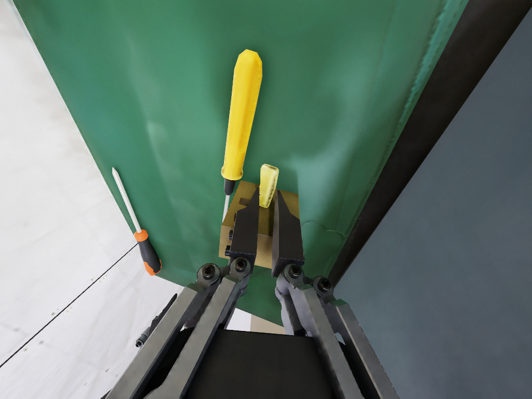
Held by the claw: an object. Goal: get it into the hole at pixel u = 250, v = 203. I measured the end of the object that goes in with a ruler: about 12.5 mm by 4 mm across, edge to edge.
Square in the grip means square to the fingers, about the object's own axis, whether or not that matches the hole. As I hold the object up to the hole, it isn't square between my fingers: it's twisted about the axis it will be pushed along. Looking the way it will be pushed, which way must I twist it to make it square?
Counterclockwise
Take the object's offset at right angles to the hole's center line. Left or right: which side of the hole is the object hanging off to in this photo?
right
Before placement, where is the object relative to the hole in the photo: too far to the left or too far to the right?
It's too far to the right.
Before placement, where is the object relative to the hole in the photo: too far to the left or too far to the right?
It's too far to the right.
